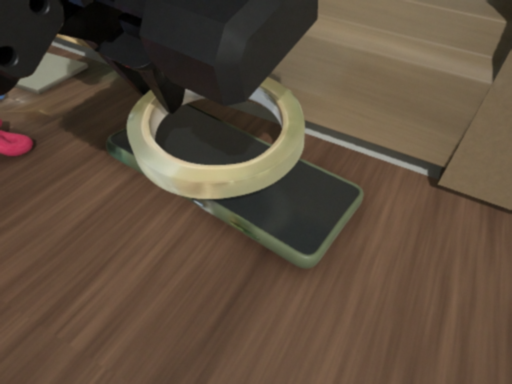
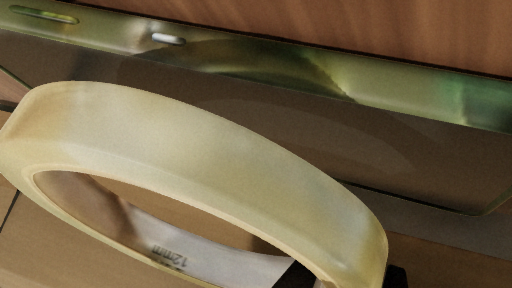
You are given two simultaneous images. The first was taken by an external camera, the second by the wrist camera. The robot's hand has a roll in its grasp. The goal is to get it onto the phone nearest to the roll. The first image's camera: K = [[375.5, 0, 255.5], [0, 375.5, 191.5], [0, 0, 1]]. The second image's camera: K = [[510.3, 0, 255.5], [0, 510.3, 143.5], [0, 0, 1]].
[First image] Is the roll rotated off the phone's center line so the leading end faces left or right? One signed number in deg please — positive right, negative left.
+7
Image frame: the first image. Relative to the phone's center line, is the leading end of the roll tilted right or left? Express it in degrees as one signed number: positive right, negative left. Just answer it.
+7
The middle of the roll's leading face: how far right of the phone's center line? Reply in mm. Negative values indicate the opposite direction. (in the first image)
-8
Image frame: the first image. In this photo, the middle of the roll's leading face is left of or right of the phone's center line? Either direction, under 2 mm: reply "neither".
Left
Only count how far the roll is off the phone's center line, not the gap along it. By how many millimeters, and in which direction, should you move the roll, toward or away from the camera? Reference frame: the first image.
4 mm away from the camera
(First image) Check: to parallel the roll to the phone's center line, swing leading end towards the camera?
Yes
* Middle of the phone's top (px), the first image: (231, 162)
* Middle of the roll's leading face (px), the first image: (220, 135)
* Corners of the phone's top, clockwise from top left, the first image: (100, 139), (180, 98), (370, 187), (313, 263)
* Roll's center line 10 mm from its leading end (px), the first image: (218, 122)
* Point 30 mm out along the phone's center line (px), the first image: (233, 123)
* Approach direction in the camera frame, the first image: [-0.08, 0.74, 0.67]
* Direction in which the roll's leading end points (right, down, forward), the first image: [0.03, 0.62, 0.78]
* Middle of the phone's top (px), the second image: (220, 122)
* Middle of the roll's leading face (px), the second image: (197, 195)
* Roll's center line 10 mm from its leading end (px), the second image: (183, 229)
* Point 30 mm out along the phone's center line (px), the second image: (186, 220)
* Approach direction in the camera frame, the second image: [0.30, -0.92, 0.26]
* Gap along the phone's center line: 24 mm
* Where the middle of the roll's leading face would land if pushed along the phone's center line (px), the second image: (225, 115)
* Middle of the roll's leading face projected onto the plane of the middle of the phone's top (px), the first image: (219, 165)
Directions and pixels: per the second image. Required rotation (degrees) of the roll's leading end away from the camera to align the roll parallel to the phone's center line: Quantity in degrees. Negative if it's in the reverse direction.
-11
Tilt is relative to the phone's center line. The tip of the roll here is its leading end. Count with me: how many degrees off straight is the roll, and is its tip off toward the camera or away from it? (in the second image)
11 degrees, away from the camera.
